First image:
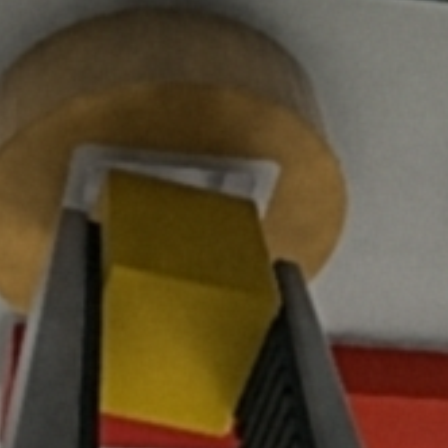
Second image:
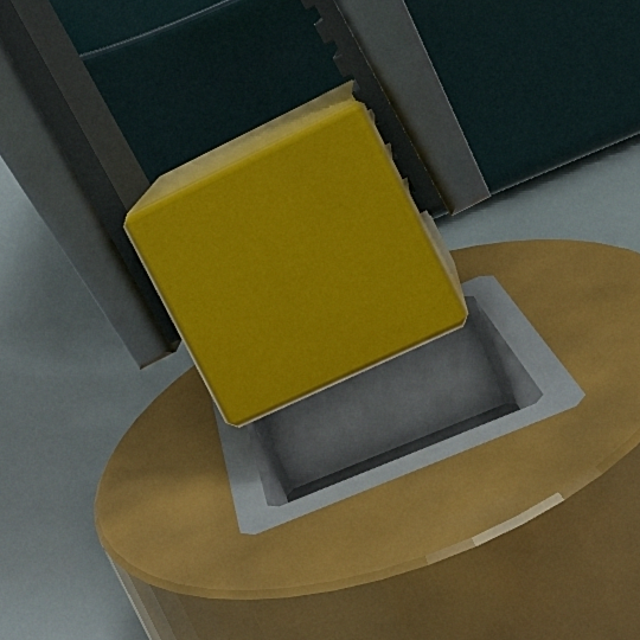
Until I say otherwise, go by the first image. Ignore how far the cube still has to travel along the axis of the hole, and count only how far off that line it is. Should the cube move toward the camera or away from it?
away

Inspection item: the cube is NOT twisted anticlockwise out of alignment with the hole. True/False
True

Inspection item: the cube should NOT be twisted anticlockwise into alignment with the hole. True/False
False

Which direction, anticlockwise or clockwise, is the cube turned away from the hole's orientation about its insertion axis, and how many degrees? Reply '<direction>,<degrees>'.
clockwise,6

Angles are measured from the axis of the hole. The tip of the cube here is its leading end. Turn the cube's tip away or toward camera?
toward

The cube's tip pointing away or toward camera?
away
